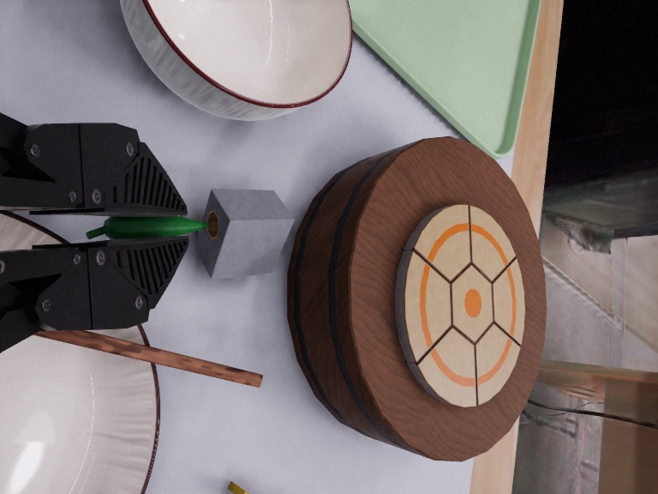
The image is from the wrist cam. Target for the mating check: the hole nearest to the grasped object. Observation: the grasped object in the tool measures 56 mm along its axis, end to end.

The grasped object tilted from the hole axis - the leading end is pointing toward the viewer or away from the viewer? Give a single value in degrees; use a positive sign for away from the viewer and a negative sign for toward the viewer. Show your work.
If it were straight, the grasped object would be seen about 66° from end-on
It's seen about 58° from end-on
Its rear end leans 66 - 58 = 8° toward the viewer, so its leading end points away from the viewer
Answer: 8
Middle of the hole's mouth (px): (212, 225)
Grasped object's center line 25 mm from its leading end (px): (158, 226)
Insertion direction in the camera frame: [0.78, -0.06, 0.62]
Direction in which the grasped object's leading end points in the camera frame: [0.68, -0.06, 0.73]
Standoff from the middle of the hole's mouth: 3.6 mm
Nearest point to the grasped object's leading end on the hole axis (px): (206, 225)
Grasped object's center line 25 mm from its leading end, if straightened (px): (155, 226)
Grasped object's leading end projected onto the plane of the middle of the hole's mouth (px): (213, 225)
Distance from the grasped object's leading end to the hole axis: 0.6 mm
